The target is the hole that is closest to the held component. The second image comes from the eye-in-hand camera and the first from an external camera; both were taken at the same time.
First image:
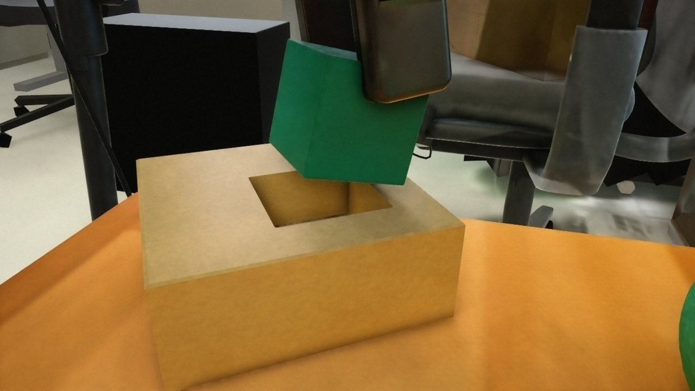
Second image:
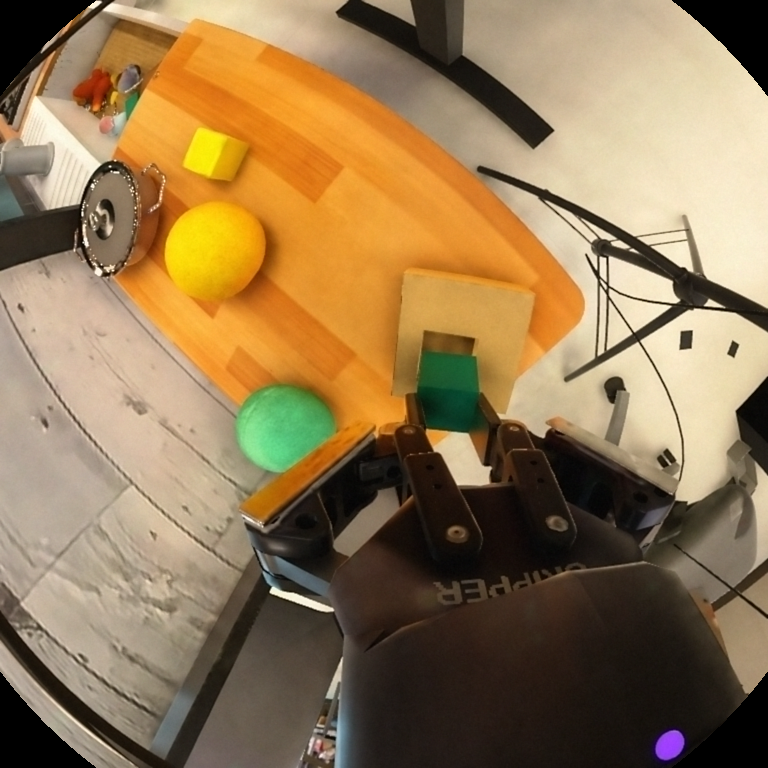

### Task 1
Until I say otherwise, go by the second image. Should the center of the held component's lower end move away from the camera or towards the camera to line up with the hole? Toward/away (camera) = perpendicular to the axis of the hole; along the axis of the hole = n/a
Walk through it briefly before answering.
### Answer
The second image: leading end at (446, 374), hole at (446, 360)
The first image: leading end at (333, 163), hole at (316, 191)
Let g be the gap along the axis, d the offset away from the second image's camera, and s the offset to the right in the second image
s ≈ 0.1 mm
In the second image it looks 7.7 mm out along the axis: 0.37 g + 0.93 d = 7.7
In the first image it looks 7.6 mm out along the axis: 0.9 g + 0.19 d + 0.39 s = 7.6
Solving: g = 7.3 mm, d = 5.4 mm
So: Towards
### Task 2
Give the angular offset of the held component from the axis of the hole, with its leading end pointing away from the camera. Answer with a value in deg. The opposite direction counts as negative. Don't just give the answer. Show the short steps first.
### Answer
Leading end at (446, 374)
20 mm back along its center line: (445, 398)
If it were straight, that would be at (446, 390)
The difference has a component of 8.5 px away from the camera
At about 1.77 px/mm, that's 8.5 / 1.77 = 4.8 mm
Its rear end leans asin(4.8 / 20) = 14° that way, so its leading end points towards the camera
So: -14
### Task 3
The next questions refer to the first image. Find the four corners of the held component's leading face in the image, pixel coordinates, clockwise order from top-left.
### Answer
(267, 142), (357, 151), (405, 186), (303, 179)
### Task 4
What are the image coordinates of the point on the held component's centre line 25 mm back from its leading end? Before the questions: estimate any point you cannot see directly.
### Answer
(354, 72)
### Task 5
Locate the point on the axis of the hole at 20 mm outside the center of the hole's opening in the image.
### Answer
(315, 121)
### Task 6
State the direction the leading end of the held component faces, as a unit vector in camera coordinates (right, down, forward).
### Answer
[-0.22, 0.92, 0.32]
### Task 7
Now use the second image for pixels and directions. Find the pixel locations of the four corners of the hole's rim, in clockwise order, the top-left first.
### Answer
(422, 329), (479, 338), (468, 389), (415, 381)
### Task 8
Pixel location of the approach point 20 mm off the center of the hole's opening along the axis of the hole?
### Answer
(446, 374)
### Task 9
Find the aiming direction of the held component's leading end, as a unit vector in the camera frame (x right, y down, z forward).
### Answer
[0.17, -0.64, 0.75]
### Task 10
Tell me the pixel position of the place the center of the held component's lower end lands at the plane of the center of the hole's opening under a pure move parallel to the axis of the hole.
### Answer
(446, 369)
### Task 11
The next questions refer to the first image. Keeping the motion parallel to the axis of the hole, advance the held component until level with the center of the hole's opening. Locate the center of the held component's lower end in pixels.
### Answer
(333, 187)
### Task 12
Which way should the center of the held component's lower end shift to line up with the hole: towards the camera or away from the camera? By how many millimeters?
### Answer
Towards, 2.5 mm
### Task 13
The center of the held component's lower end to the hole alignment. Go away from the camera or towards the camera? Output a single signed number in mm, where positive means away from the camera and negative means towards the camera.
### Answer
-2.5
